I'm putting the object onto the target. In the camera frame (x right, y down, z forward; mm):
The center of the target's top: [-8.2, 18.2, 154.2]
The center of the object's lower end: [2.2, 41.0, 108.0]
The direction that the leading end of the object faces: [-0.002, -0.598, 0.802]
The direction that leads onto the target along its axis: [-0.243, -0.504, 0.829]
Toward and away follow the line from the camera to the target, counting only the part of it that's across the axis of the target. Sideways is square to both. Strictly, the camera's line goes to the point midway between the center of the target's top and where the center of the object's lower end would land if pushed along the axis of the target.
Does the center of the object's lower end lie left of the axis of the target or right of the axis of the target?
Left

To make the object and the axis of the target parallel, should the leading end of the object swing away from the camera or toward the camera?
Away

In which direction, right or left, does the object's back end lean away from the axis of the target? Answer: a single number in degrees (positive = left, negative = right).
15

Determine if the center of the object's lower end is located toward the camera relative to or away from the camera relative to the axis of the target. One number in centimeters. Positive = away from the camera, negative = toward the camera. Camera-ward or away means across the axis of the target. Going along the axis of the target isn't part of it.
-0.5
